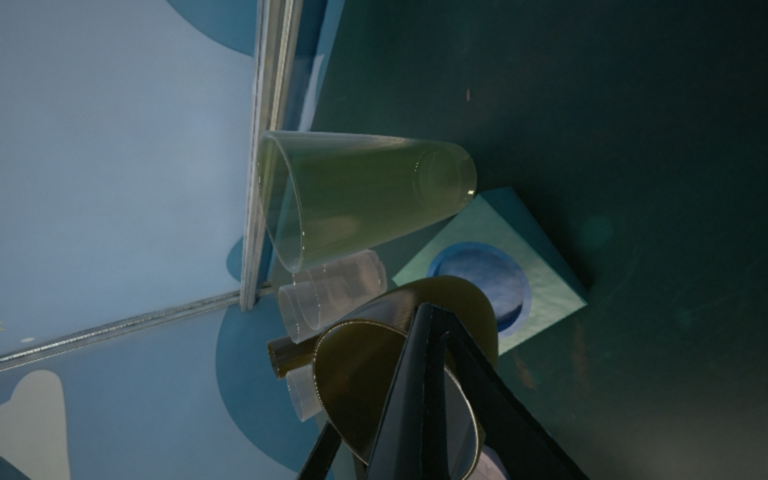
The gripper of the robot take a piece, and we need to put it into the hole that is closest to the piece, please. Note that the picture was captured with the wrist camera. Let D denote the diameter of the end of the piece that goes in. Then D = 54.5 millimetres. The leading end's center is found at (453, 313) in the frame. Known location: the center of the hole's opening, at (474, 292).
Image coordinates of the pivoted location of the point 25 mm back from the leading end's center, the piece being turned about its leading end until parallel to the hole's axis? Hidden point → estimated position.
(437, 333)

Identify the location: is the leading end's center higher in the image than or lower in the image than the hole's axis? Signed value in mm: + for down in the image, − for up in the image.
3.1

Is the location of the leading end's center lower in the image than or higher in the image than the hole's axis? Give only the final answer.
Lower

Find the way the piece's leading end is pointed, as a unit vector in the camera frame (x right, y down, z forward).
[0.51, -0.26, 0.82]

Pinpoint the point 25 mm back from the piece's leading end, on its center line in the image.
(437, 334)

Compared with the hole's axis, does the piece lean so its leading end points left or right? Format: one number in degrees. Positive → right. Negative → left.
0

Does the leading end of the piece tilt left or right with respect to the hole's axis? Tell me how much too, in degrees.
0°

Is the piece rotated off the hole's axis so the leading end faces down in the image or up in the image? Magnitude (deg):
Up, 1°

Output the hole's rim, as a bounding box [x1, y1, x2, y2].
[431, 248, 523, 334]

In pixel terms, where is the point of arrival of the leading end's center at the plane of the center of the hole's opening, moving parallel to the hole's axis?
(466, 295)
